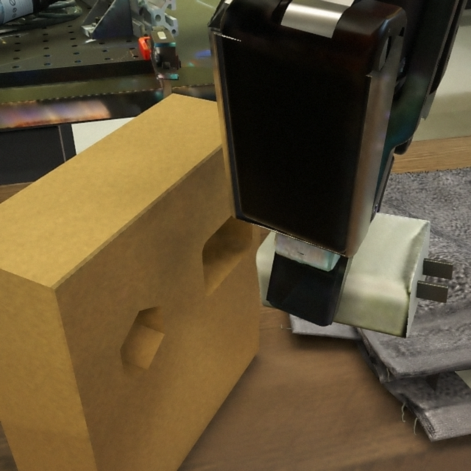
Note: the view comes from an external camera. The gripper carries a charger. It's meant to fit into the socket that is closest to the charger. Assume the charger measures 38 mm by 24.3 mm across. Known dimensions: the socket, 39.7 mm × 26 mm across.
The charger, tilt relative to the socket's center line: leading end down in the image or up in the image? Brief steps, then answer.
Leading end at [275, 251]
50 mm back along its center line: [425, 278]
If it were straight, that would be at [421, 294]
The difference has a component of 16.5 px up in the image
At about 3.21 px/mm, that's 16.5 / 3.21 = 5.1 mm
Its rear end leans asin(5.1 / 50) = 6° that way, so its leading end points down in the image
Answer: down
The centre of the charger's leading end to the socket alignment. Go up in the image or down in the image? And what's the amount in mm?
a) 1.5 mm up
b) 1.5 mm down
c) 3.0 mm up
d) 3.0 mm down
d
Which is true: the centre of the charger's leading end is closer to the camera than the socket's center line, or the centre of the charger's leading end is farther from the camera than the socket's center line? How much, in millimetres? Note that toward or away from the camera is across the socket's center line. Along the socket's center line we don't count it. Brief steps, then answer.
Leading end at [275, 251], socket at [229, 246]
Gap along the axis ≈ 24.7 mm
Pushed straight in, it lands at [213, 233]
Its miss has a component of 19.1 px closer to the camera
Scale that way ≈ 1.1 px/mm
Offset = 19.1 / 1.1 = 17.4 mm
Answer: 17.4 mm closer
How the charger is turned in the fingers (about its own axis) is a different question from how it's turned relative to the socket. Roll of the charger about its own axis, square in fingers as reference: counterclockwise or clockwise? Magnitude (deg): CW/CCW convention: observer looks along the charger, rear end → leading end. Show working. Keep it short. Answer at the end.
Across its leading end, its midline runs from [273, 221] to [277, 280]
Square in the fingers, that would run from [274, 221] to [277, 280]
So it's rolled about 2° counterclockwise
Answer: 2° counterclockwise
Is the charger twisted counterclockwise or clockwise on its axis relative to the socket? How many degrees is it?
1° clockwise
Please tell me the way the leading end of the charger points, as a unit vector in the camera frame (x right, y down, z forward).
[-0.91, -0.16, 0.39]
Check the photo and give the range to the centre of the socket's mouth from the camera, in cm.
23.7 cm
